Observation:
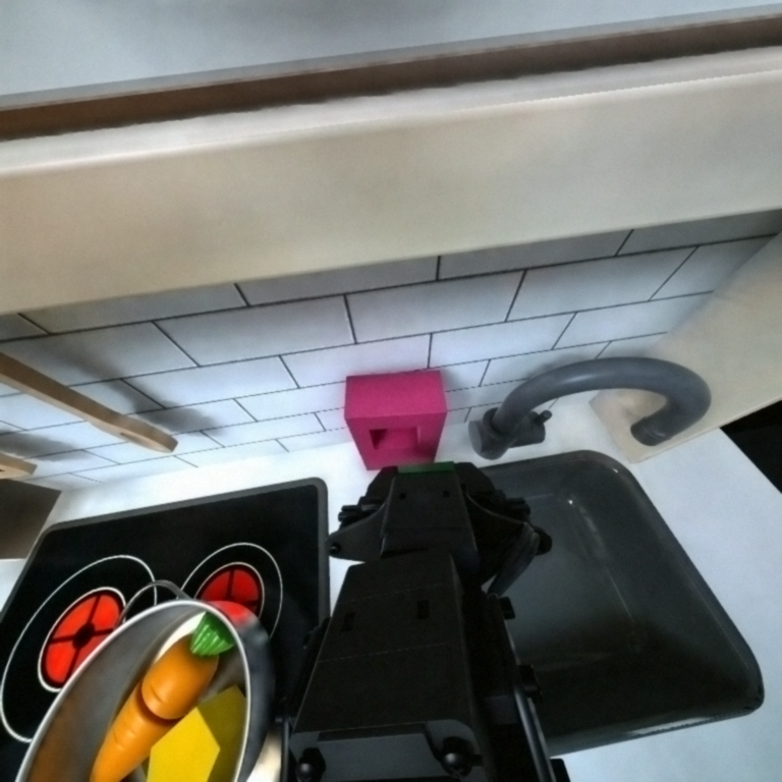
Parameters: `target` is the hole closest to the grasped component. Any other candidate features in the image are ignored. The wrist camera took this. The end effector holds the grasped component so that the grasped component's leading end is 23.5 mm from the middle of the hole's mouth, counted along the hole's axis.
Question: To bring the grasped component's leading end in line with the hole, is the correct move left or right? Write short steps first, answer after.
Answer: Leading end at (426, 465), hole at (395, 439)
Gap along the axis ≈ 23.5 mm
Pushed straight in, it lands at (422, 435)
Its miss has a component of 26.9 px right
Scale that way ≈ 1.29 px/mm
Offset = 26.9 / 1.29 = 20.9 mm
Answer: Left

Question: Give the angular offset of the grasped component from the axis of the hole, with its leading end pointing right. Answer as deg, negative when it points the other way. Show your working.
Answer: Leading end at (426, 465)
10 mm back along its center line: (427, 480)
If it were straight, that would be at (427, 479)
The difference has a component of 0.0 px right
At about 1.44 px/mm, that's 0.0 / 1.44 = 0.0 mm
Its rear end leans asin(0.0 / 10) = 0° that way
Answer: 0

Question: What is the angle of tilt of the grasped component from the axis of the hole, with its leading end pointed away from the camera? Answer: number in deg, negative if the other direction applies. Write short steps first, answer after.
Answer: If it were straight, the grasped component would be seen about 73° from end-on
It's seen about 86° from end-on
Its rear end leans 86 - 73 = 13° away from the camera, so its leading end points towards the camera
Answer: -13
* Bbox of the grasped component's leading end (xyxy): [397, 461, 453, 469]
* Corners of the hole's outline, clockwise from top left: (368, 429), (420, 426), (418, 446), (374, 449)
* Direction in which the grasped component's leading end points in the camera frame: [-0.06, -0.93, 0.36]
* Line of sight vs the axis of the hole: 67°
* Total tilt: 13°
